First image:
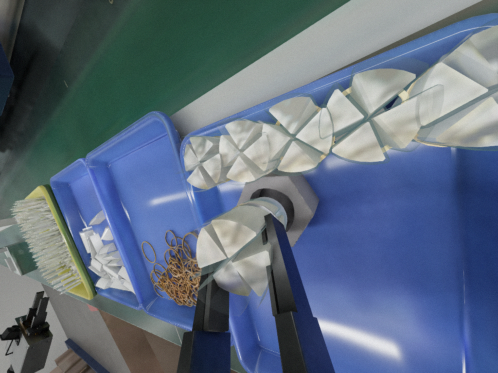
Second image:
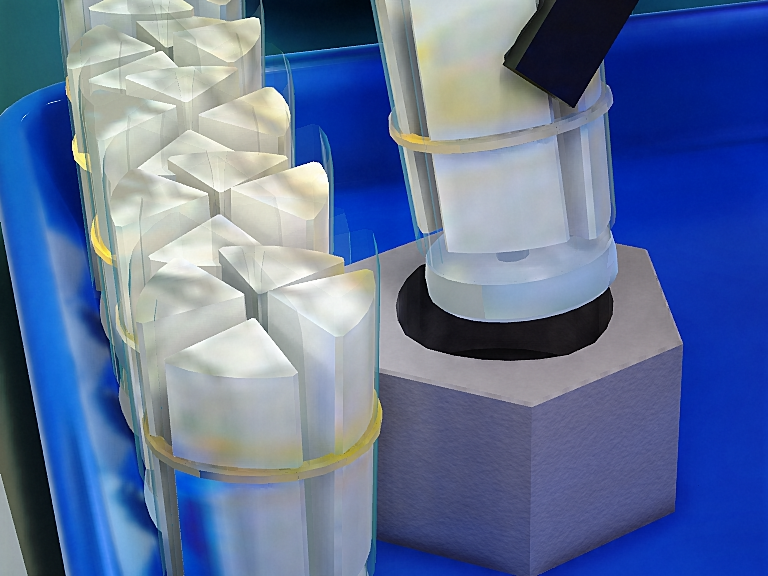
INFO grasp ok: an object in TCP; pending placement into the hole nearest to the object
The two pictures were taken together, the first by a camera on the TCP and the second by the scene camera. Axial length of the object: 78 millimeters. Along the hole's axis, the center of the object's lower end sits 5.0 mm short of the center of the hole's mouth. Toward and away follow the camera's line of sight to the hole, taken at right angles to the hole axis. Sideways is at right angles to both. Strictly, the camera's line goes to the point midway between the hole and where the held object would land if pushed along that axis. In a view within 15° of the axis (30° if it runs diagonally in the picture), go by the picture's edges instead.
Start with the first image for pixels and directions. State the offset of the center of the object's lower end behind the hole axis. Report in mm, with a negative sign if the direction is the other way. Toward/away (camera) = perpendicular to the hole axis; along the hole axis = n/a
3.9

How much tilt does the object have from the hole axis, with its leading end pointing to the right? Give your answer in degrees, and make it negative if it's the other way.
-1.1

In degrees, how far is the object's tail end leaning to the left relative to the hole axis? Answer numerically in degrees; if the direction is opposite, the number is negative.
-1.1

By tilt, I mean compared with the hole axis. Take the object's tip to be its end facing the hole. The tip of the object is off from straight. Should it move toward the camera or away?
toward
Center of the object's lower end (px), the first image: (265, 217)
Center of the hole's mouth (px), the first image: (269, 211)
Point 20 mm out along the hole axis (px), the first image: (260, 221)
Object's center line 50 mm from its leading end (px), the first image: (244, 243)
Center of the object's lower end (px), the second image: (523, 285)
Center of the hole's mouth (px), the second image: (504, 303)
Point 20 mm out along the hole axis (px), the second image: (505, 212)
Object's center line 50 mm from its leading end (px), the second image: (490, 36)
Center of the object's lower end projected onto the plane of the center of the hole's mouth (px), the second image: (523, 307)
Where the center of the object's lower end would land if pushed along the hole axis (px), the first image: (268, 215)

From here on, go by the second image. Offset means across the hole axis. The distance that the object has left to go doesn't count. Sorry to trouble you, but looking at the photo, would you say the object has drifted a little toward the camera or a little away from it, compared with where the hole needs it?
toward

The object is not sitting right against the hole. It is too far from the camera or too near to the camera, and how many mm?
Too near to the camera, by 1.6 mm.

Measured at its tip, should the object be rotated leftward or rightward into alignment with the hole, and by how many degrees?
Leftward, 7.6°

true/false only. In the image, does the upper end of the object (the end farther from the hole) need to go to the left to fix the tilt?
false
